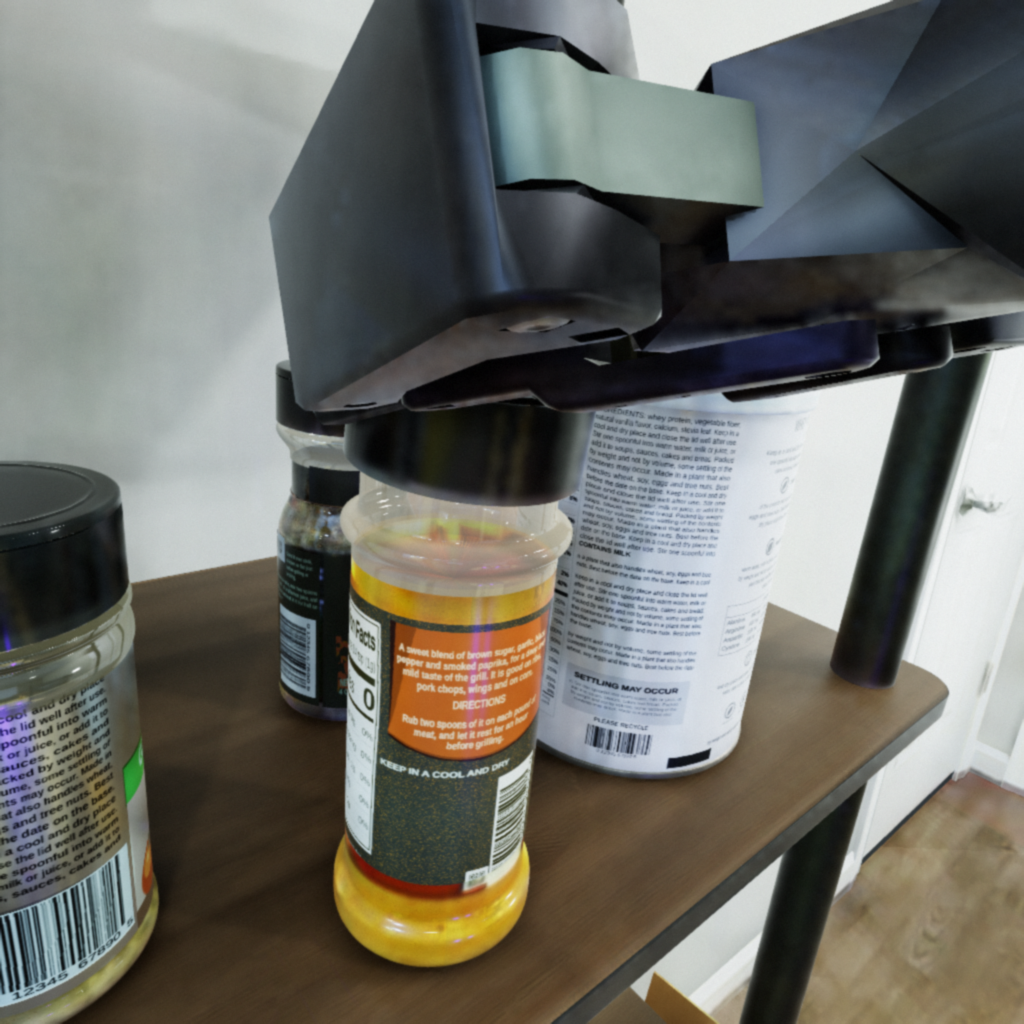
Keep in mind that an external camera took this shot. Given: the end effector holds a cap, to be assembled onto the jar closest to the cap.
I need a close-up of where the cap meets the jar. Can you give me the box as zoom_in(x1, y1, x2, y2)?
zoom_in(220, 240, 630, 650)
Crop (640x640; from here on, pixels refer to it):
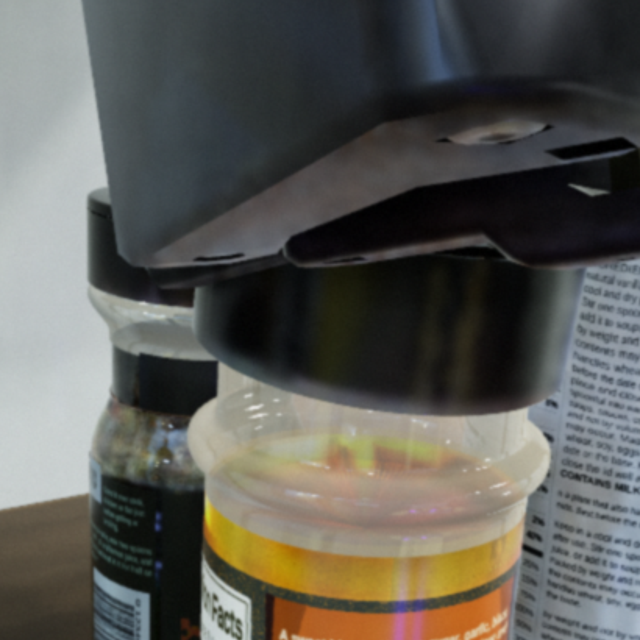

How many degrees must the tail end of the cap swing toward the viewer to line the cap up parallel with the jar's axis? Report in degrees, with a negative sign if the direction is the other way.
-3

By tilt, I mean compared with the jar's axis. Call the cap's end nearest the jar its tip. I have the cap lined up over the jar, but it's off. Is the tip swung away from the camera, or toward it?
Away from the camera.

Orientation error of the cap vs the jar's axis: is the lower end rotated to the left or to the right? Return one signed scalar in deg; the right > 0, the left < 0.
-4

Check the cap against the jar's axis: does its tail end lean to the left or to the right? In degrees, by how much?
4° right

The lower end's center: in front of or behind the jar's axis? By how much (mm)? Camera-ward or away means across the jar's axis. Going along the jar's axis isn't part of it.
0.0 mm
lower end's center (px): [381, 344]
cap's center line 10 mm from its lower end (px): [390, 280]
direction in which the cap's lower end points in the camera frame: [-0.16, 0.92, 0.36]
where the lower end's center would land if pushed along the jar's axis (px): [376, 417]
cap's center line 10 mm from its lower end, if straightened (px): [386, 278]
